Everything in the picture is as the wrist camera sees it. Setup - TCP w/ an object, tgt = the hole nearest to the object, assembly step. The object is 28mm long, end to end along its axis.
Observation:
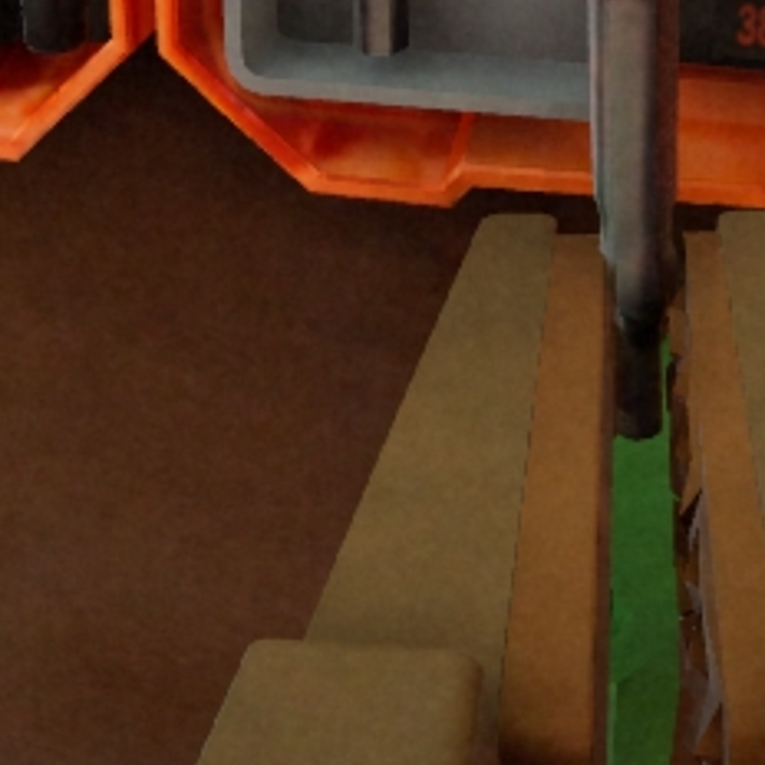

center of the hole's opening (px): [592, 612]
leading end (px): [639, 429]
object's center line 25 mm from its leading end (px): [633, 31]
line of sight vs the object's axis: 52°
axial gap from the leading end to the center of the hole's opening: 21.1 mm
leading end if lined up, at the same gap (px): [602, 391]
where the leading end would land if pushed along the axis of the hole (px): [623, 651]
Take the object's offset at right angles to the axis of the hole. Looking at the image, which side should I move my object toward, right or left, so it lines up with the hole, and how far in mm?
Left, 2.4 mm
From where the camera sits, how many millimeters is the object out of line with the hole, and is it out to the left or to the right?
2.4 mm, to the right
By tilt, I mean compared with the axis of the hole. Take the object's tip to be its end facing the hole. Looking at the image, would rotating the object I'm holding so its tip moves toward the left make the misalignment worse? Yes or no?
No
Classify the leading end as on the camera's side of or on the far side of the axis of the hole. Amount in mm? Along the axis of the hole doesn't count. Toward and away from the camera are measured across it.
camera's side, 3.7 mm
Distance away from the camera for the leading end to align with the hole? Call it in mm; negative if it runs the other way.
3.7
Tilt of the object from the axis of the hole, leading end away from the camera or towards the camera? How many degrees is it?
0°
